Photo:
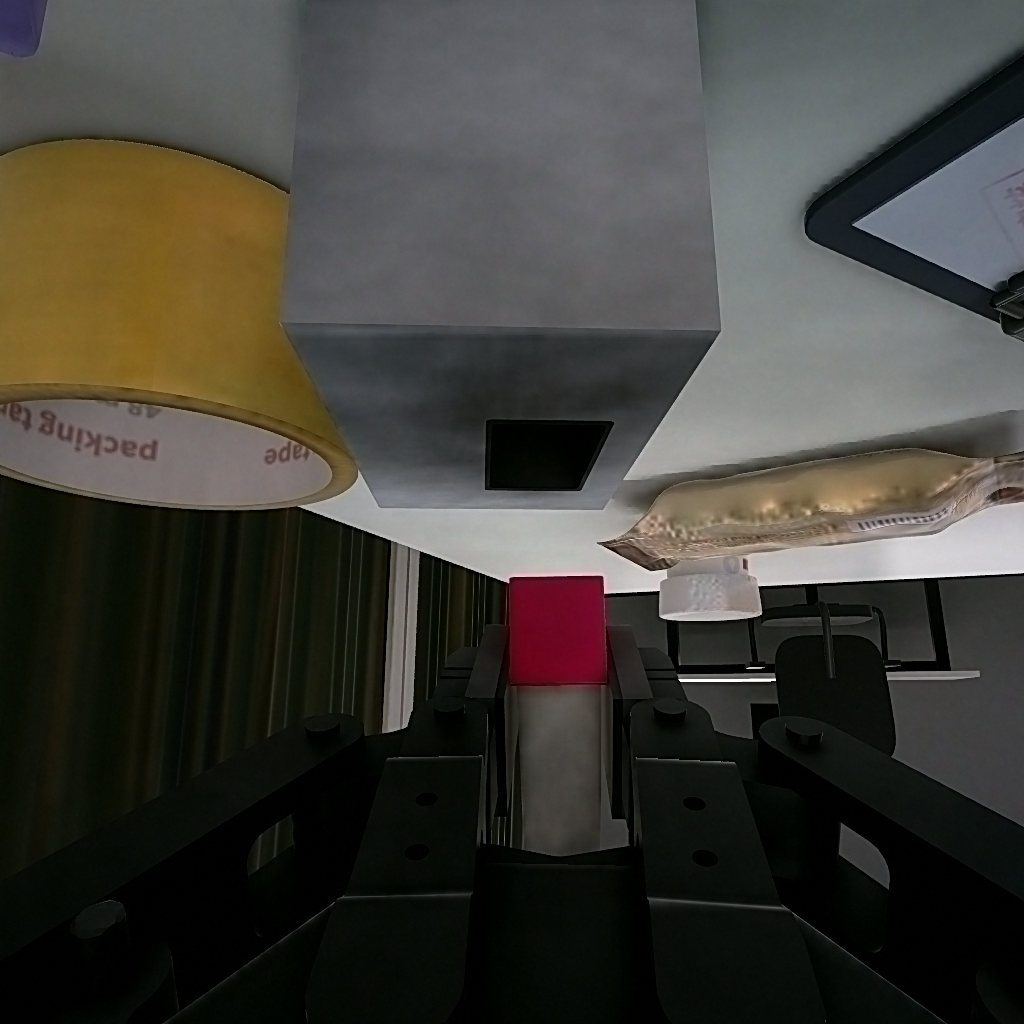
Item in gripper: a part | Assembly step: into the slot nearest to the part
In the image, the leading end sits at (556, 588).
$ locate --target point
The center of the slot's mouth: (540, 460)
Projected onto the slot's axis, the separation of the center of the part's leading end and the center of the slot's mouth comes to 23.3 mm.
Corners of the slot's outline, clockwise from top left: (492, 423), (607, 425), (577, 488), (489, 487)
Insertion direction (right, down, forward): [0.00, -0.97, 0.24]
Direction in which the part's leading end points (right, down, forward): [-0.01, -0.97, 0.22]
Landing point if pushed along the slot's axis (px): (554, 481)
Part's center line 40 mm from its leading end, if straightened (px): (559, 792)
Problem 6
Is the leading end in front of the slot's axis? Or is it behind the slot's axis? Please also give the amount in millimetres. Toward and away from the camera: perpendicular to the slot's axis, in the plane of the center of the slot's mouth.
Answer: Behind, 14.4 mm
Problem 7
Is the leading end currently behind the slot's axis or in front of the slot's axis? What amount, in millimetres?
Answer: Behind, 14.4 mm
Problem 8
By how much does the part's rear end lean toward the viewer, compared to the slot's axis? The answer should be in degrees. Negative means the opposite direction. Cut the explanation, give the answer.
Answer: -1.1
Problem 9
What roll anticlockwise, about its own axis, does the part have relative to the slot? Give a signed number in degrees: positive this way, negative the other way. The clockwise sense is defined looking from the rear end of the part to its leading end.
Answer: 5.9
